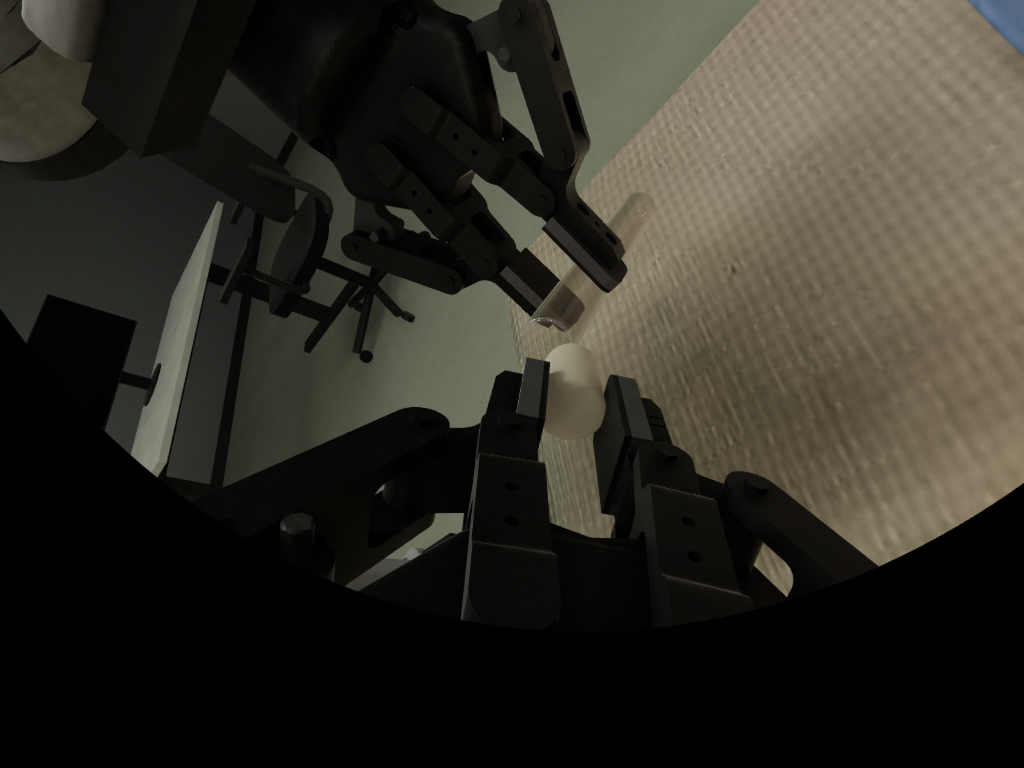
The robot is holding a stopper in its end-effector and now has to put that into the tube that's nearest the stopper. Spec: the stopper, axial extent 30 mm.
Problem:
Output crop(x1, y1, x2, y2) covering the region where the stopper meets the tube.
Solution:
crop(500, 240, 700, 440)
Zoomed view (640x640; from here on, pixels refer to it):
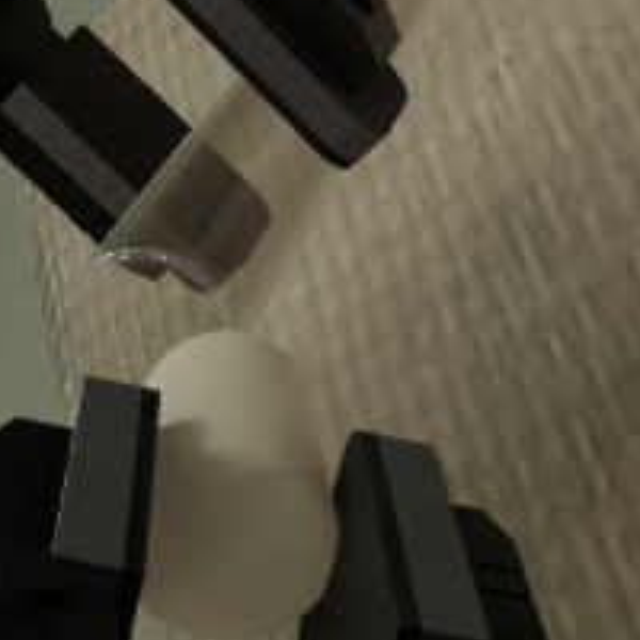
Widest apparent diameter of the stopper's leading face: 167 px
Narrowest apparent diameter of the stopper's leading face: 150 px
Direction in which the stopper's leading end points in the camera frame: [0.08, -0.44, 0.89]
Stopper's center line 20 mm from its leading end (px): (226, 496)
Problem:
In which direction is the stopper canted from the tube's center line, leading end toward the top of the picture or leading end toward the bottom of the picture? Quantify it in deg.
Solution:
4 degrees down
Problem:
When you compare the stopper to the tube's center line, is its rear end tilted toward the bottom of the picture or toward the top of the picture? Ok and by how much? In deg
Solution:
4 degrees up
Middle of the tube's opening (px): (145, 335)
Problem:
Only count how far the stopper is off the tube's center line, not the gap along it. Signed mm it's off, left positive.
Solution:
-13.9 mm
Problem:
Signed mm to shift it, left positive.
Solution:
13.9 mm
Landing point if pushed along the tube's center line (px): (271, 323)
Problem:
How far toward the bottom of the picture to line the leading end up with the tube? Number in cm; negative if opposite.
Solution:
0.38
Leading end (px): (225, 403)
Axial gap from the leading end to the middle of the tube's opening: 1.88 cm
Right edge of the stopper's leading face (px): (308, 407)
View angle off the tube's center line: 31 degrees
